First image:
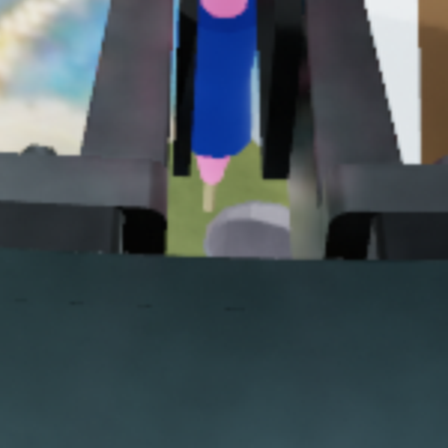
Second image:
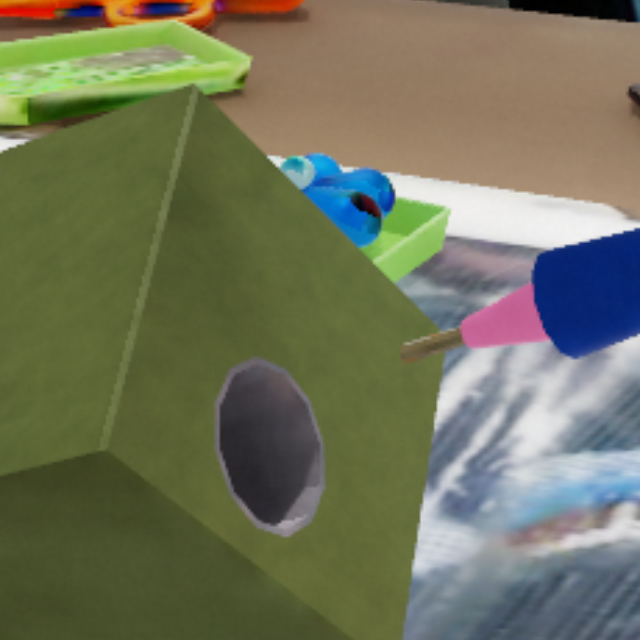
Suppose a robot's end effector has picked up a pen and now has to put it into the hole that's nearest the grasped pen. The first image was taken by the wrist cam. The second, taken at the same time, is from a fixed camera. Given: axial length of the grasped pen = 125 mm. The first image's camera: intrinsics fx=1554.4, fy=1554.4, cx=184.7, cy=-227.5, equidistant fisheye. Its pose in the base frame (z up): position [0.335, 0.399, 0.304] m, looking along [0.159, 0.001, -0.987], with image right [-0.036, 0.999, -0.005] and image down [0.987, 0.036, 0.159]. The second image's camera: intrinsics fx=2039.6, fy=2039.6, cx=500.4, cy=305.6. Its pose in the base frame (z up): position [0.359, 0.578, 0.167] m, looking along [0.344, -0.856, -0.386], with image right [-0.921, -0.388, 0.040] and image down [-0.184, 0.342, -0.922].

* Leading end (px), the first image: (209, 207)
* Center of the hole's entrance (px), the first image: (259, 243)
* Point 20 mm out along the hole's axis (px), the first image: (268, 163)
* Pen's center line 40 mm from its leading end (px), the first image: (221, 31)
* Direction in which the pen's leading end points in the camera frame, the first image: [-0.03, 0.80, 0.60]
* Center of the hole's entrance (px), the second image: (271, 446)
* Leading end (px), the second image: (404, 354)
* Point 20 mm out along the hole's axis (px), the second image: (436, 406)
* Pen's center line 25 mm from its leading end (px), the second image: (615, 287)
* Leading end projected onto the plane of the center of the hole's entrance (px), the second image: (298, 381)
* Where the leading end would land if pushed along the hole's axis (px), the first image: (205, 259)
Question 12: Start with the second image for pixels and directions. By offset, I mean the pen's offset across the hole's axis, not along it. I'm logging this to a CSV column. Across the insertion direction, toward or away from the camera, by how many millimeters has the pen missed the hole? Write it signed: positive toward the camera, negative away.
-7.5
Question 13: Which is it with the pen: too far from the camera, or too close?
Too far from the camera, 7.5 mm.
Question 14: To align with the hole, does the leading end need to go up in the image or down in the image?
Down
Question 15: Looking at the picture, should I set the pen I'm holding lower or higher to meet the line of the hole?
lower
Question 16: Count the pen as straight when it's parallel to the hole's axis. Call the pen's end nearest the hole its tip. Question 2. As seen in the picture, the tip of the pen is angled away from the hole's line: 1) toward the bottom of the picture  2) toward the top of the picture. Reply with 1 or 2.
1
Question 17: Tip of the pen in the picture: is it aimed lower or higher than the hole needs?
lower
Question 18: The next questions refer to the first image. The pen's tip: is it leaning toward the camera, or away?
away
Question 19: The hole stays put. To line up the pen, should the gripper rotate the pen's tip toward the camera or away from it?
Rotate the tip 3° toward the camera.
